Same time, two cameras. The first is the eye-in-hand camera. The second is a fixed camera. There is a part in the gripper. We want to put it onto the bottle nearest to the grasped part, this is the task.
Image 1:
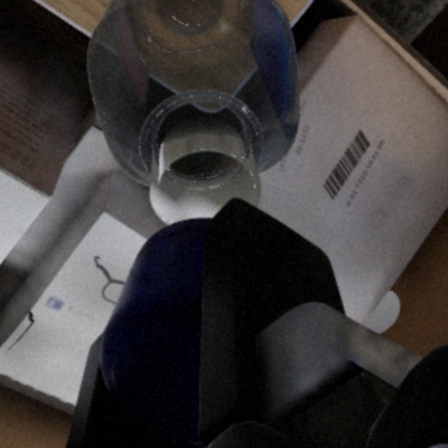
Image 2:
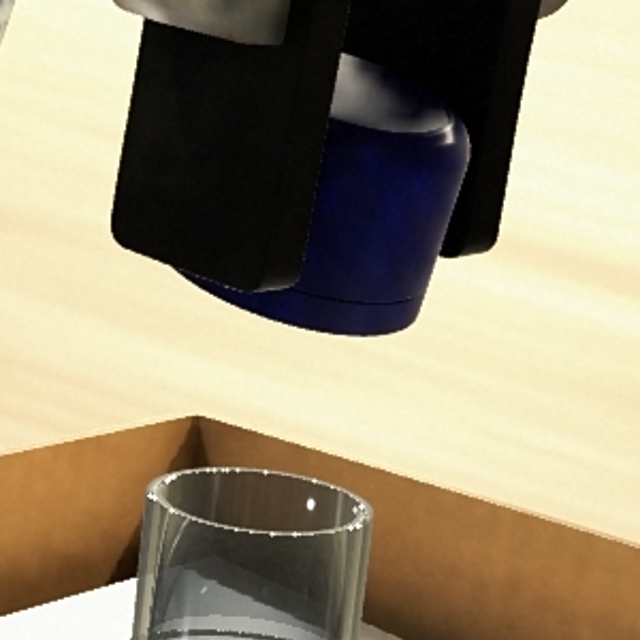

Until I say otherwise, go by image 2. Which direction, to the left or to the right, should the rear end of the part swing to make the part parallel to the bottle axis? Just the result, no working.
left

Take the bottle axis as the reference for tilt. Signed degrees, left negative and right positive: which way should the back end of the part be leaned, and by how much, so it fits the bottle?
-11°
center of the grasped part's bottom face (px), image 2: [284, 273]
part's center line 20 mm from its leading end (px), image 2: [339, 107]
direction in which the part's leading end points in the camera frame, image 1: [0.14, -0.38, 0.91]
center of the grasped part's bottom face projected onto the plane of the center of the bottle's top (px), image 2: [260, 491]
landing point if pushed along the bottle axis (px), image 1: [205, 207]

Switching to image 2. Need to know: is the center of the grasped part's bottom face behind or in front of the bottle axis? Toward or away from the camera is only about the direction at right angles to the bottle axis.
behind

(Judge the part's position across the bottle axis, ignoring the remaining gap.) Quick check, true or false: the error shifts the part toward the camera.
False
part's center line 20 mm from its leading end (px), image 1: [194, 374]
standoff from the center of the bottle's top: 24.9 mm
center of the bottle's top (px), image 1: [205, 193]

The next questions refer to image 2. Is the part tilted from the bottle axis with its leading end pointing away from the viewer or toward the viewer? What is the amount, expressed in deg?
away, 7°

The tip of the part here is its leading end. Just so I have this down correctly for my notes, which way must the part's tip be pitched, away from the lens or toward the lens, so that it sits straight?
Toward
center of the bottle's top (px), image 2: [259, 501]
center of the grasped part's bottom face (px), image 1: [212, 288]
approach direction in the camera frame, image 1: [-0.05, -0.49, 0.87]
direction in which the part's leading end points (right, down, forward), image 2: [-0.28, 0.86, 0.42]
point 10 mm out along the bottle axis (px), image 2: [269, 414]
